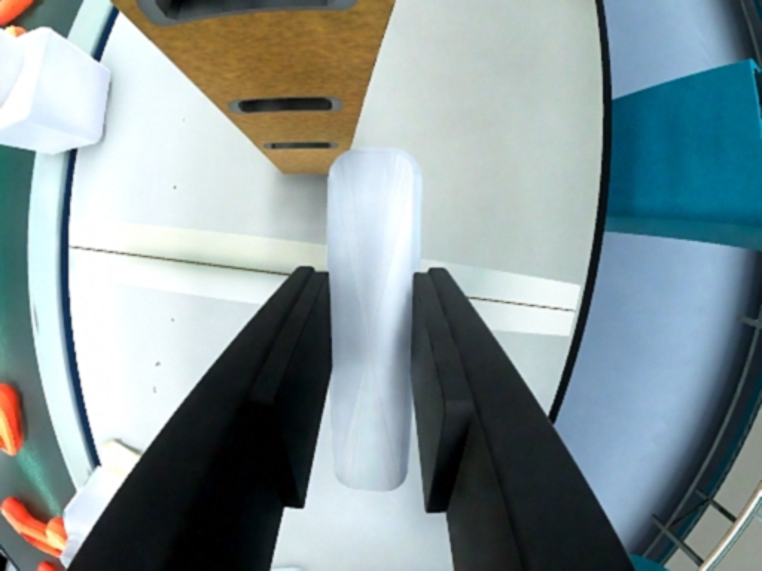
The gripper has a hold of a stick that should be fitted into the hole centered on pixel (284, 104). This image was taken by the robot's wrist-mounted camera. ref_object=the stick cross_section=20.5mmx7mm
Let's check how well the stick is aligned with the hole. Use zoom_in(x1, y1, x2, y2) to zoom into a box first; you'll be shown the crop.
zoom_in(190, 30, 650, 490)
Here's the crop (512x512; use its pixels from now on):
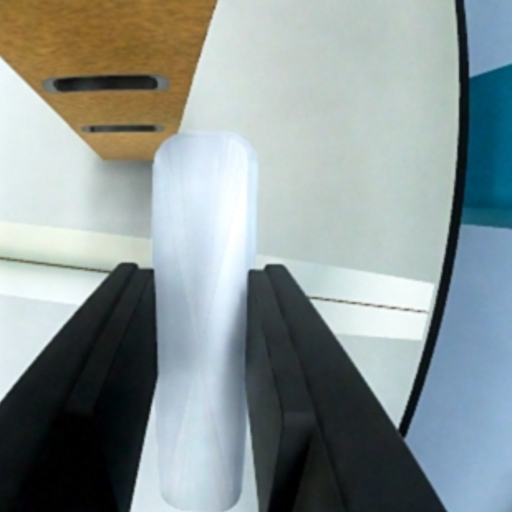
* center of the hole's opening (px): [104, 83]
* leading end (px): [205, 131]
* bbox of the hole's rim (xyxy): [53, 75, 157, 91]
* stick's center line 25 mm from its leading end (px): [203, 257]
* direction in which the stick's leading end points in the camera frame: [0.02, -0.99, -0.16]
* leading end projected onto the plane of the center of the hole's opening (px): [206, 79]
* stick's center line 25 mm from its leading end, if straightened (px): [203, 257]

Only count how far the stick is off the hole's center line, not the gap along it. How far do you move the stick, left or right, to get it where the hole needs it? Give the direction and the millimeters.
21 mm left

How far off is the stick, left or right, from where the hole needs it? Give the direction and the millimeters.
21 mm right

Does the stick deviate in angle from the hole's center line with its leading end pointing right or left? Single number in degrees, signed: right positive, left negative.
0

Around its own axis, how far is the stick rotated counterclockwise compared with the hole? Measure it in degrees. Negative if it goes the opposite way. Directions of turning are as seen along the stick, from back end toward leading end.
14

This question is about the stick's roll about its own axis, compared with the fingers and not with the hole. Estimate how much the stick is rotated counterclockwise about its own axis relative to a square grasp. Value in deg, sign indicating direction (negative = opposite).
5

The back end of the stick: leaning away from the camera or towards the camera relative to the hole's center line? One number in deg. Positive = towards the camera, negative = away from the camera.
1

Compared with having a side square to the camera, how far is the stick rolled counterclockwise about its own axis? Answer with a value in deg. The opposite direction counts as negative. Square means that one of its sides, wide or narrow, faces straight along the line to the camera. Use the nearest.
7

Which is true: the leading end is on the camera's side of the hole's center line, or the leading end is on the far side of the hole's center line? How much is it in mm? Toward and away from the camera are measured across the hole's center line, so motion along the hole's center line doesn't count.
4 mm to the camera's side

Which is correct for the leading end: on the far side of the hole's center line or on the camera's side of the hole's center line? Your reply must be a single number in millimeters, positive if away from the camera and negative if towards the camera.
-4
